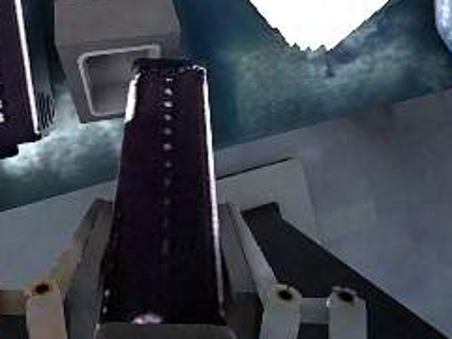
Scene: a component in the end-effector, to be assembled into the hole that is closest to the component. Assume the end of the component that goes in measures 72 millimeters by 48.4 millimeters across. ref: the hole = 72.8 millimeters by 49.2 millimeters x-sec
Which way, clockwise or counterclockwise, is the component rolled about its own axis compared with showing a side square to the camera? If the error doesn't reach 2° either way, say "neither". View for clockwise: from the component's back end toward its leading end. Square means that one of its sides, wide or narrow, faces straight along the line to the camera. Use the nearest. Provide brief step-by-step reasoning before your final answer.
Across its leading end, its midline runs from (135,93) to (199,95)
Square to the camera, that would run from (135,93) to (199,95)
So it's rolled about 0°
Answer: neither
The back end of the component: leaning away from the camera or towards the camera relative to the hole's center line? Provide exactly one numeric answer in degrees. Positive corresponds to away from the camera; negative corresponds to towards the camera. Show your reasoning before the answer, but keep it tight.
If it were straight, the component would be seen about 58° from end-on
It's seen about 47° from end-on
Its back end leans 58 - 47 = 11° towards the camera, so its leading end points away from the camera
Answer: -11
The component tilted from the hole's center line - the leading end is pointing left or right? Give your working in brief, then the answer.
Leading end at (167,94)
50 mm back along its center line: (165,152)
If it were straight, that would be at (182,157)
The difference has a component of 16.0 px left
At about 1.56 px/mm, that's 16.0 / 1.56 = 10.3 mm
Its back end leans asin(10.3 / 50) = 12° that way, so its leading end points right
Answer: Right
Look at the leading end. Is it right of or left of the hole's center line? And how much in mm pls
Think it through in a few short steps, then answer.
Leading end at (167,94), hole at (122,84)
Gap along the axis ≈ 12.9 mm
Pushed straight in, it lands at (163,80)
Its miss has a component of 41.6 px right
Scale that way ≈ 1.35 px/mm
Offset = 41.6 / 1.35 = 30.8 mm
Answer: Right, 30.8 mm
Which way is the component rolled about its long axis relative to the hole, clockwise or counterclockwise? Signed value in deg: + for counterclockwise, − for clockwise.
0
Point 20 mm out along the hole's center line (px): (126,107)
